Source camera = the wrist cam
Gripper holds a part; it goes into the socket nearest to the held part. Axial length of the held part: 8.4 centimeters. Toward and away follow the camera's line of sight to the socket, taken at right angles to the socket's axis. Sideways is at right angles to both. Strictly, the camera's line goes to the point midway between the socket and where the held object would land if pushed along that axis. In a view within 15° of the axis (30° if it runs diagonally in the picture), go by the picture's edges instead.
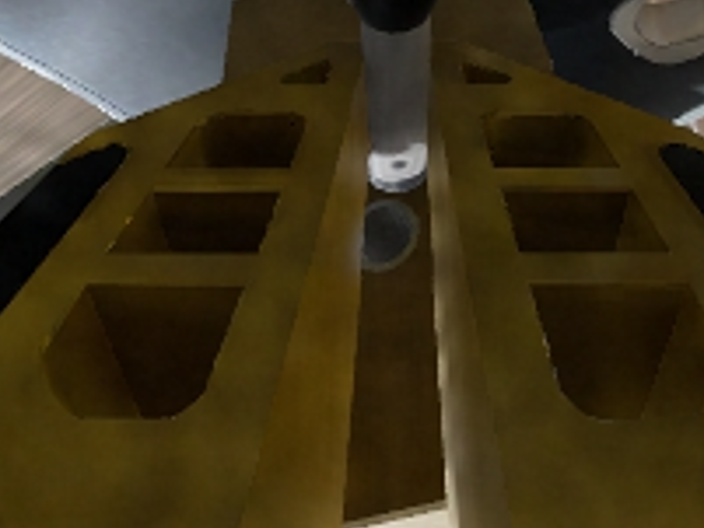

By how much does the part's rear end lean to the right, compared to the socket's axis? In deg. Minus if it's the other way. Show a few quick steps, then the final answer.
Leading end at (399, 179)
30 mm back along its center line: (397, 51)
If it were straight, that would be at (336, 54)
The difference has a component of 53.4 px to the right
At about 8.16 px/mm, that's 53.4 / 8.16 = 6.5 mm
Its rear end leans asin(6.5 / 30) = 13° that way, so its leading end points to the left
Final answer: 13

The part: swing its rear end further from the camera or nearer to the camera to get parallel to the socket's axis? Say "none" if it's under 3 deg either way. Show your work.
Leading end at (399, 179)
30 mm back along its center line: (397, 51)
If it were straight, that would be at (336, 54)
The difference has a component of 22.8 px nearer to the camera
At about 6.06 px/mm, that's 22.8 / 6.06 = 3.8 mm
Its rear end leans asin(3.8 / 30) = 7° that way, so its leading end points further from the camera
Final answer: further

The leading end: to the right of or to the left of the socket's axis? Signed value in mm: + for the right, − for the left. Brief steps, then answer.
Leading end at (399, 179), socket at (382, 234)
Gap along the axis ≈ 11.6 mm
Pushed straight in, it lands at (418, 217)
Its miss has a component of 39.3 px to the right
Scale that way ≈ 6.51 px/mm
Offset = 39.3 / 6.51 = 6.0 mm
Final answer: 6.0

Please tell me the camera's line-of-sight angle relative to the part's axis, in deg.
29 deg
